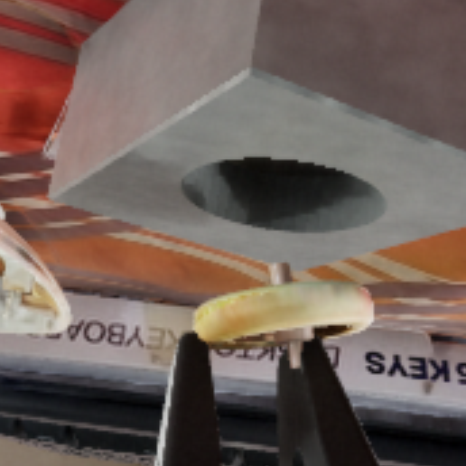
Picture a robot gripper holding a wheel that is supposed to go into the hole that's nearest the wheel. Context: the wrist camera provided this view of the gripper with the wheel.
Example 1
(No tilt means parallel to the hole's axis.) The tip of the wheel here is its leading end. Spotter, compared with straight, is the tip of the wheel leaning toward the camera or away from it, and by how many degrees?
Toward the camera, 4°

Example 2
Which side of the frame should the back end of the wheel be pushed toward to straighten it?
Left

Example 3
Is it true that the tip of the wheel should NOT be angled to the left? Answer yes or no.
yes

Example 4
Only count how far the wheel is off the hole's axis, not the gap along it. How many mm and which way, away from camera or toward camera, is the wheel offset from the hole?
9 mm away from the camera.

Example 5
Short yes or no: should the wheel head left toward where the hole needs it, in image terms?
Yes
